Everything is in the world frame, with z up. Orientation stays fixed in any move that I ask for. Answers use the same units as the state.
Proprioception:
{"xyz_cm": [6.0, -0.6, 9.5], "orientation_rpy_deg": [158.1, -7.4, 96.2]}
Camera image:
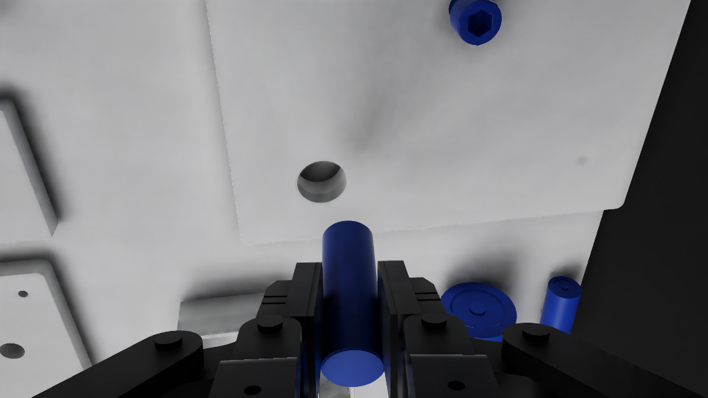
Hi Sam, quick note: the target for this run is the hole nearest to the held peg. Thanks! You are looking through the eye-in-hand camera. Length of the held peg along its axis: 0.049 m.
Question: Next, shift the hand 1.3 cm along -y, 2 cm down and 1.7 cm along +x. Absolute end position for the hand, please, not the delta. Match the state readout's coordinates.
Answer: [7.7, -1.9, 7.5]

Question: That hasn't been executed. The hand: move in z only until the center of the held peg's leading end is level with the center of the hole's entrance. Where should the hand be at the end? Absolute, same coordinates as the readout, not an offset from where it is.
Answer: [6.0, -0.6, 6.9]
